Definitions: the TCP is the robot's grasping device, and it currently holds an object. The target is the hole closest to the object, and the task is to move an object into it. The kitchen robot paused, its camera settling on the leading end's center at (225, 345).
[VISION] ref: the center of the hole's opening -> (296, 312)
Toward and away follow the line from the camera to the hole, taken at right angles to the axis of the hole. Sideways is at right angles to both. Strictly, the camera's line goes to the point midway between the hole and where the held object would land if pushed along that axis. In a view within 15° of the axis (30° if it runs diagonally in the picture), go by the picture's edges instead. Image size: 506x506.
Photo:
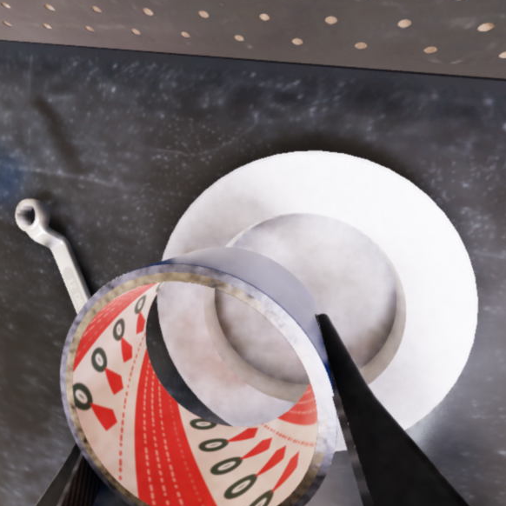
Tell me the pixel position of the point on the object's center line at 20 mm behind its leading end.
(211, 366)
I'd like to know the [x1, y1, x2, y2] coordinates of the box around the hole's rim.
[204, 212, 406, 402]
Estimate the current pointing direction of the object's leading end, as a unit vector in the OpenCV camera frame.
[0.27, -0.17, 0.95]
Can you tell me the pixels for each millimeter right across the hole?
2.4
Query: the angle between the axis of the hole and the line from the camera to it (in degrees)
17
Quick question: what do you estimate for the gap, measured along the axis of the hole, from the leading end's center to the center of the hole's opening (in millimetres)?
13.8
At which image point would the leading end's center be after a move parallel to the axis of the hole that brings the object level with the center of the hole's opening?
(232, 334)
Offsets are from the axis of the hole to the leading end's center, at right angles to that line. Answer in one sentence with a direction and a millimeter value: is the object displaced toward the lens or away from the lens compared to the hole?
It is displaced 22.8 mm away from the lens.
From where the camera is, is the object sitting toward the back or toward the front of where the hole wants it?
back
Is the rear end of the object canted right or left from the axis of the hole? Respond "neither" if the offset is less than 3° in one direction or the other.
neither
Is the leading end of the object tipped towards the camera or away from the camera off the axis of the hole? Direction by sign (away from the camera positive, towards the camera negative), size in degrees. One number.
0
